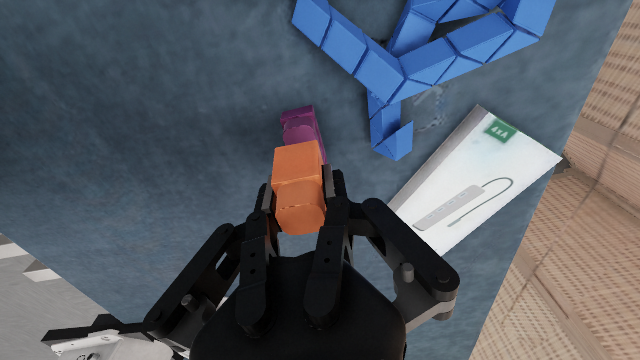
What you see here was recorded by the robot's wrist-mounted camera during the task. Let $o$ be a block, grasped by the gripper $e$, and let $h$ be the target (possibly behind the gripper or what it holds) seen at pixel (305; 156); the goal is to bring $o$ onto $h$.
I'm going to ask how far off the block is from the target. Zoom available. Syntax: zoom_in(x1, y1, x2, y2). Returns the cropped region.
zoom_in(220, 90, 410, 280)
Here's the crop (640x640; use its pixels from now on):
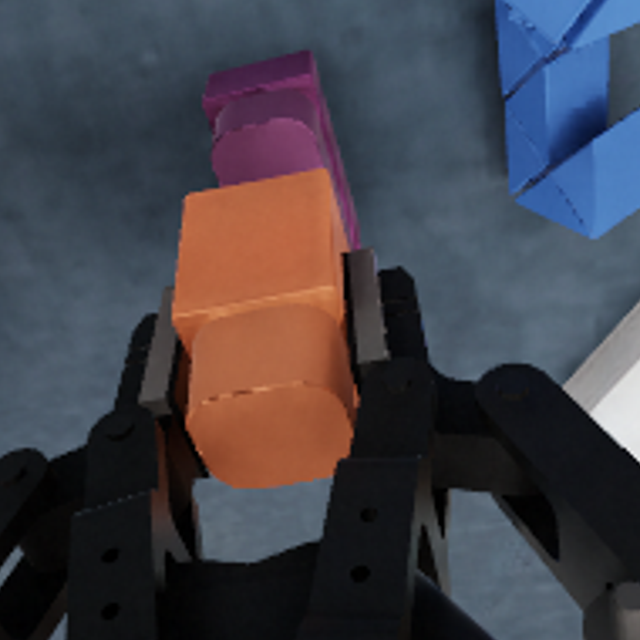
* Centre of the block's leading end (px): (291, 287)
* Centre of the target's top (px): (286, 222)
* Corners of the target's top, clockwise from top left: (199, 136), (309, 110), (362, 297), (267, 317)
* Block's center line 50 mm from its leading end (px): (296, 462)
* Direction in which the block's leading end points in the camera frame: [-0.06, -0.69, 0.72]
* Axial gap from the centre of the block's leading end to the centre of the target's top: 38.0 mm
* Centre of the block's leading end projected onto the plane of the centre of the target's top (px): (293, 205)
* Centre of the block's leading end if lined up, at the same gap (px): (283, 305)

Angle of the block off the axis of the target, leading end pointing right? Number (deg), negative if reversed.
-2

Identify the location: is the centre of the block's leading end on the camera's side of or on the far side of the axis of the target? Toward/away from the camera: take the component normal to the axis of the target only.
Camera's side

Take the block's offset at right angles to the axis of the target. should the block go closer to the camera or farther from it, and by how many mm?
farther from the camera, 5.6 mm

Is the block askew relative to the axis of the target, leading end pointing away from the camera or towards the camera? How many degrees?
Towards, 7°

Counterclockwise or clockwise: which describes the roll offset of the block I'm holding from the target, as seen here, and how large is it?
Clockwise, 2°.

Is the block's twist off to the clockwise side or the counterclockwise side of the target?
clockwise
